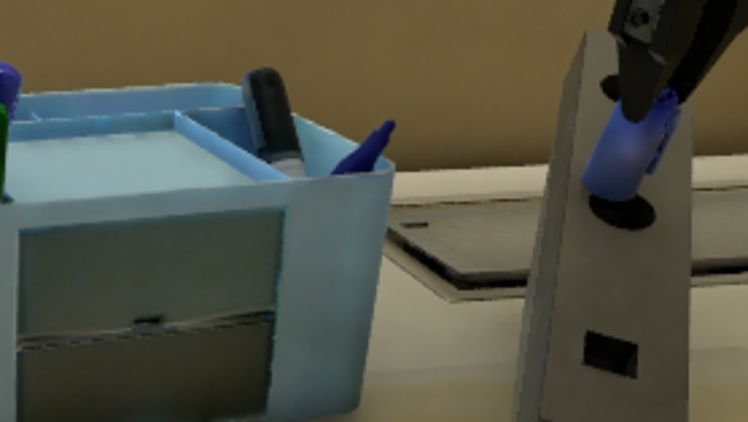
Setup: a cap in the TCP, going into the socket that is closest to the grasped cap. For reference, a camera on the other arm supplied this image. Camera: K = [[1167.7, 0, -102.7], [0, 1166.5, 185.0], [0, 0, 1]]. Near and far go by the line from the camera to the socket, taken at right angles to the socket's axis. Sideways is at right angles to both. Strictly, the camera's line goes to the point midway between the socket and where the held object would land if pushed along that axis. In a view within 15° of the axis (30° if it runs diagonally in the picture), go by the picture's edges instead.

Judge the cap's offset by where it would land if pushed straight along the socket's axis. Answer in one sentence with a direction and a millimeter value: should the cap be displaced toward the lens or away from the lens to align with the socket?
It should be displaced 6.4 mm toward the lens.

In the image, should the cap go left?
No
